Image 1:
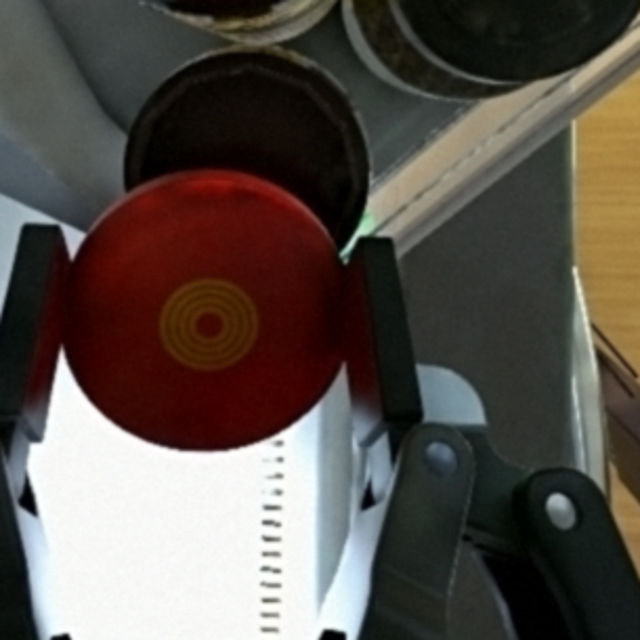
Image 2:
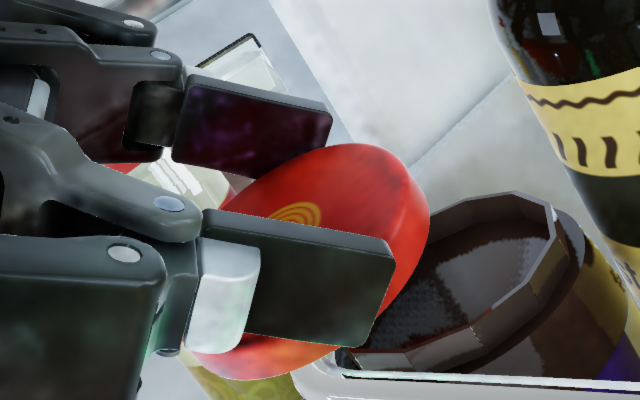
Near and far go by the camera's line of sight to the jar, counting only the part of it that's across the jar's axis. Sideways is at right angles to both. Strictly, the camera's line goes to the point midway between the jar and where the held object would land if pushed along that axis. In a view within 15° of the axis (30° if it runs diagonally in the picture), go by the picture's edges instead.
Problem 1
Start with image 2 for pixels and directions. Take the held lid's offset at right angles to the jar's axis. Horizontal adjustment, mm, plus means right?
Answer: 26.0 mm
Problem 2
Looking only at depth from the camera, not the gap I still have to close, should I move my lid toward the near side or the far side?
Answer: Toward the near side.
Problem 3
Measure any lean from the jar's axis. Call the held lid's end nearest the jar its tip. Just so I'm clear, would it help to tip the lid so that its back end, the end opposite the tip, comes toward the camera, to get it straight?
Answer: No
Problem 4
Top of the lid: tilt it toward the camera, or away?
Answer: Away
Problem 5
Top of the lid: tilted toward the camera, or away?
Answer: Toward
